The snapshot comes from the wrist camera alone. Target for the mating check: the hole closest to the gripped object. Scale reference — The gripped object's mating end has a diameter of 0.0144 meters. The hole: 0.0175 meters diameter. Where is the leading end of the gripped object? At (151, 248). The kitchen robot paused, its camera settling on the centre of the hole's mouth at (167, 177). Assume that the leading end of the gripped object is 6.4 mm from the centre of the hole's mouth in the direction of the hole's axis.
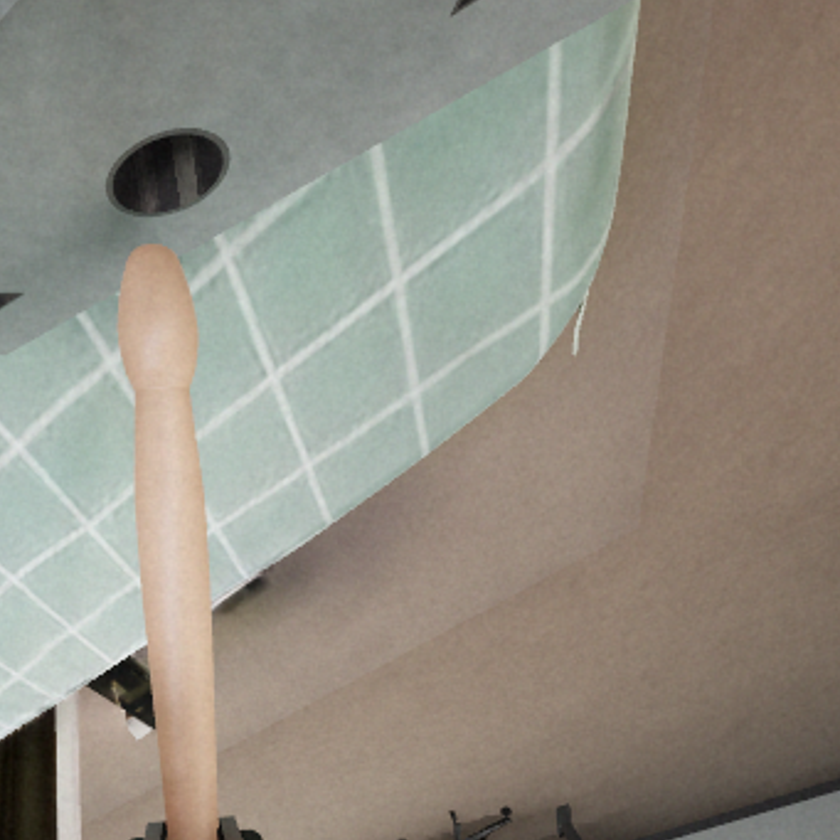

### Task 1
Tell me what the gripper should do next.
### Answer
Tilt the gripped object's back end 8° right and 6° closer to the camera, pivoting on its leading end. Shift the gripped object 4.3 mm right and 2.2 mm closer to the camera. Then push it straight in.
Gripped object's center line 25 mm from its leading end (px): (165, 433)
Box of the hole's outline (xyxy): [112, 134, 223, 213]
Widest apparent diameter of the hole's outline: 116 px
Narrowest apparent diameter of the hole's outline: 72 px
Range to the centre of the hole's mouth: 11.9 cm
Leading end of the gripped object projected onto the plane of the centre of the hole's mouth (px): (142, 194)
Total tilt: 10°
